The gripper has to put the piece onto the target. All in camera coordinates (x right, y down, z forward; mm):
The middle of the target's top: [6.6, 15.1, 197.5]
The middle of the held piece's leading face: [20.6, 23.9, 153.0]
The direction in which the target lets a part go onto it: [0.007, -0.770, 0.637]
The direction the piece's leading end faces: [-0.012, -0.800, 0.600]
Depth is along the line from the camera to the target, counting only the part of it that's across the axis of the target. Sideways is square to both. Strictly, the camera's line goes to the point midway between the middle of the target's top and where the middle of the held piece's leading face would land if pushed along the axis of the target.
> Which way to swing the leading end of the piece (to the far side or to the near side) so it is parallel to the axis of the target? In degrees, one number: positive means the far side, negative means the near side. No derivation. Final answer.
+3
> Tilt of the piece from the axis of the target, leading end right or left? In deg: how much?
left, 1 deg
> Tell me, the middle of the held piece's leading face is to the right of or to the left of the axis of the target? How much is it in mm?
right, 17 mm
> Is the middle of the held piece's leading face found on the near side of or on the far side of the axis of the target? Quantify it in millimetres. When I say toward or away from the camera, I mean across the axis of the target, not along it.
near side, 27 mm
